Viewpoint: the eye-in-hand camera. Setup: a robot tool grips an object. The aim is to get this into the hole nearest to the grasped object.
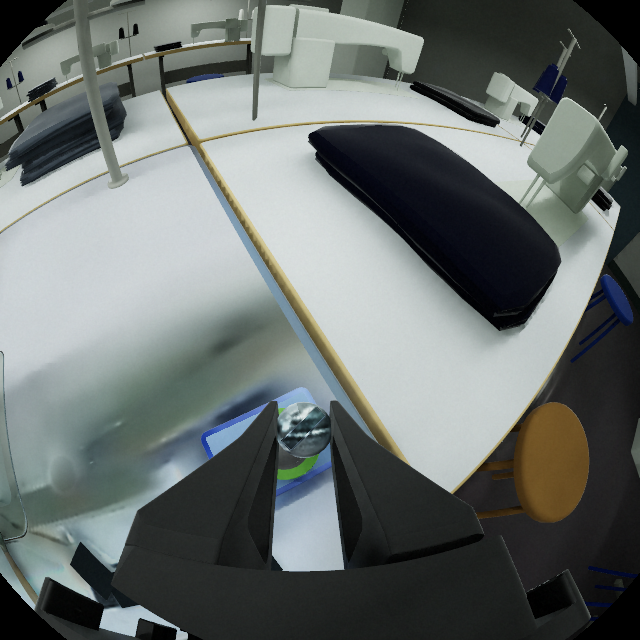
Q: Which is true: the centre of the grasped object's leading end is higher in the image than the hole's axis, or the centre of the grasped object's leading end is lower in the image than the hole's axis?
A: higher
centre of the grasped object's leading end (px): [304, 431]
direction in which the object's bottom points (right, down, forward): [-0.05, 0.49, 0.87]
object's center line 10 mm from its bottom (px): [303, 429]
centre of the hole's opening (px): [283, 443]
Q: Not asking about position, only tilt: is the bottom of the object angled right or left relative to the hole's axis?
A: right
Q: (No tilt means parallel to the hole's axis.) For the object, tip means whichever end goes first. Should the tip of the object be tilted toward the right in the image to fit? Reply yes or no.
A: no
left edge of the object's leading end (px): [277, 430]
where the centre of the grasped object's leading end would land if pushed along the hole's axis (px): [299, 437]
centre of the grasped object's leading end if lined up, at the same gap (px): [284, 438]
